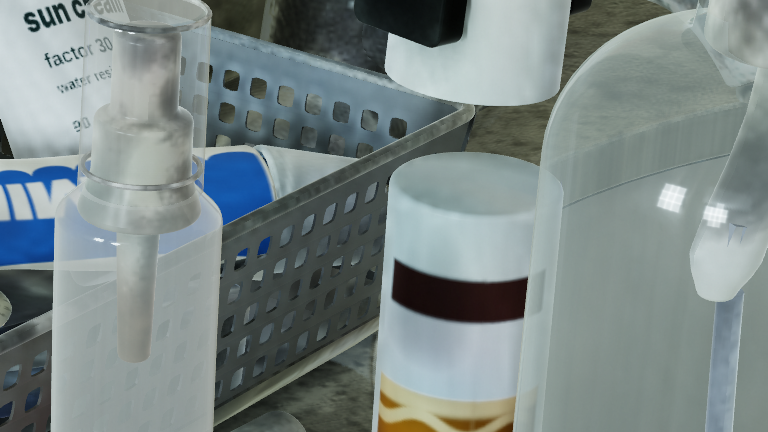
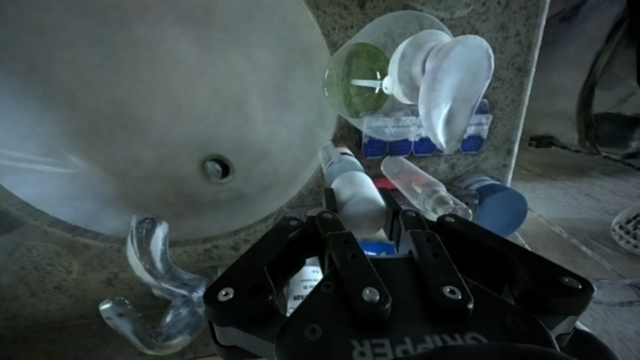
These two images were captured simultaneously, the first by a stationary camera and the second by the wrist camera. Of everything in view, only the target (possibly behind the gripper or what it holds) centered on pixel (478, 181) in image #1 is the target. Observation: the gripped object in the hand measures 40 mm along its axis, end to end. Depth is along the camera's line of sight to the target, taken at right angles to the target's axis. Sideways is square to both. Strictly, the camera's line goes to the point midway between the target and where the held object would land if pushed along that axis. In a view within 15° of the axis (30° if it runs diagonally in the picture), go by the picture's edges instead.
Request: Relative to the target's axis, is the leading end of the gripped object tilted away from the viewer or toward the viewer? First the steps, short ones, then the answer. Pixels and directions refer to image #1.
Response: Leading end at (472, 77)
10 mm back along its center line: (478, 28)
If it were straight, that would be at (476, 28)
The difference has a component of 0.7 px away from the viewer
At about 1.65 px/mm, that's 0.7 / 1.65 = 0.4 mm
Its rear end leans asin(0.4 / 10) = 2° that way, so its leading end points toward the viewer
Answer: Toward

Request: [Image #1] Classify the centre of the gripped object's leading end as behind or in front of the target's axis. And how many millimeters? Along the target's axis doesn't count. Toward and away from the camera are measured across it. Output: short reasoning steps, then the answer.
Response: Image #1: leading end at (472, 77), target at (478, 181)
Image #2: leading end at (352, 191), target at (345, 178)
Let g be the gap along the axis, d the offset away from image #1's camera, and s the offset to the right in image #1
s ≈ -2.8 mm
In image #1 it looks 20.0 mm out along the axis: 0.93 g + 0.36 d = 20.0
In image #2 it looks 0.2 mm across the axis (right is positive): -0.98 d - 0.22 s = 0.2
Solving: g = 21.3 mm, d = 0.4 mm
Answer: 0.4 mm behind

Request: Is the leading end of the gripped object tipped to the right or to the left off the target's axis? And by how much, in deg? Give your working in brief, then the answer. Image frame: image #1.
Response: Leading end at (472, 77)
10 mm back along its center line: (478, 28)
If it were straight, that would be at (476, 28)
The difference has a component of 2.1 px to the right
At about 5.21 px/mm, that's 2.1 / 5.21 = 0.4 mm
Its rear end leans asin(0.4 / 10) = 2° that way, so its leading end points to the left
Answer: 2° left
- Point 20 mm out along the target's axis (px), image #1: (486, 85)
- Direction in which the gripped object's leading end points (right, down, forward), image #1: [-0.11, 0.93, 0.34]
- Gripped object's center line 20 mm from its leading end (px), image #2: (356, 203)
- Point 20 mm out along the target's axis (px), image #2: (350, 187)
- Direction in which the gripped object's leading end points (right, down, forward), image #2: [-0.02, -0.38, 0.93]
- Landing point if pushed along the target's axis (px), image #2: (346, 180)
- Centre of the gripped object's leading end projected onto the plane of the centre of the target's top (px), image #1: (464, 179)
